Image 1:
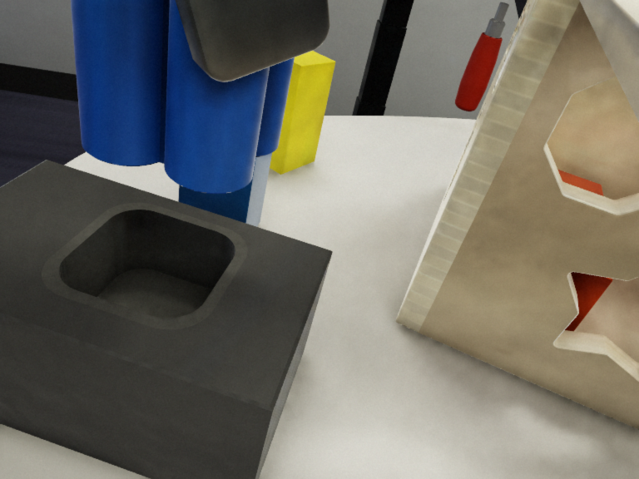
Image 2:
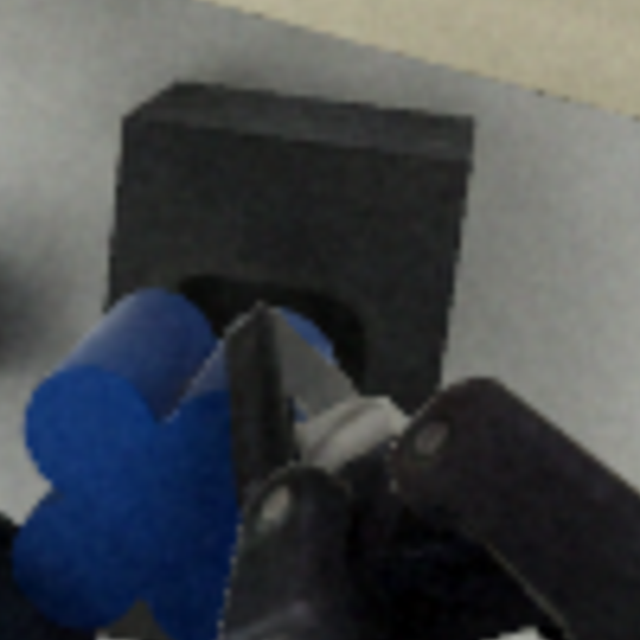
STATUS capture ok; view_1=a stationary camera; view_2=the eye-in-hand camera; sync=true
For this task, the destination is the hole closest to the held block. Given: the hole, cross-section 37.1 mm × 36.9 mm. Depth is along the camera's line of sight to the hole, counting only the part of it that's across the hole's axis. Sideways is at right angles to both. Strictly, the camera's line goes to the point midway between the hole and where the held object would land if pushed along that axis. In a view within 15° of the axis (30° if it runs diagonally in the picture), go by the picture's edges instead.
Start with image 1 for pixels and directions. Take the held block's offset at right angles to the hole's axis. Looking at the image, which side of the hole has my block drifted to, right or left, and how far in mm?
Right, 7.2 mm

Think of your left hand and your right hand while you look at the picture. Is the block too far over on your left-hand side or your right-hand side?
It's too far over on the right-hand side.

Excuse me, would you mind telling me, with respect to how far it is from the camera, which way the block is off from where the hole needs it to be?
Too near the camera

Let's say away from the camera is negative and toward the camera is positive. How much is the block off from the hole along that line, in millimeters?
+1.8 mm
